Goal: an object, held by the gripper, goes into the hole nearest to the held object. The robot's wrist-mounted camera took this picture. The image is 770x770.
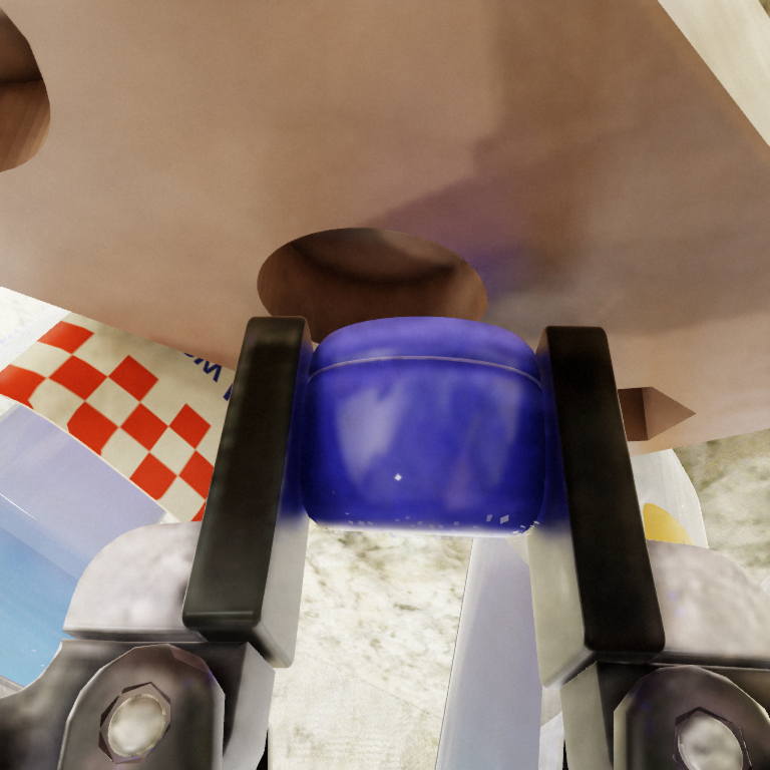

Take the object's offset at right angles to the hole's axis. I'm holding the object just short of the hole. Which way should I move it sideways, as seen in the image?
Left.
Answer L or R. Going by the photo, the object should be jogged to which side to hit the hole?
L
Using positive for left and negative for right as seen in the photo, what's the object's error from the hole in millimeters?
-7.4 mm
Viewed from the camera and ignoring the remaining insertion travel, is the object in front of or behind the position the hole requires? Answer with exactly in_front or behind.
in_front
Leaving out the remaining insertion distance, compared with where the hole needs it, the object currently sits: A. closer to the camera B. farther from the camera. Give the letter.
A
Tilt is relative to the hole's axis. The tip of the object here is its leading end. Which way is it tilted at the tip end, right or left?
left
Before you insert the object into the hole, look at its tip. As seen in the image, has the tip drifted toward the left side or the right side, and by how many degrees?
The left side, 2 degrees
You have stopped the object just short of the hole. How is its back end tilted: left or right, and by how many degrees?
Right, 2°
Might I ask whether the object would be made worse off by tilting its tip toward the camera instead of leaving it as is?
Yes
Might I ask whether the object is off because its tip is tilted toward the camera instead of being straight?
Yes
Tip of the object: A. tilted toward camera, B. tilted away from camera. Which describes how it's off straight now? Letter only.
A
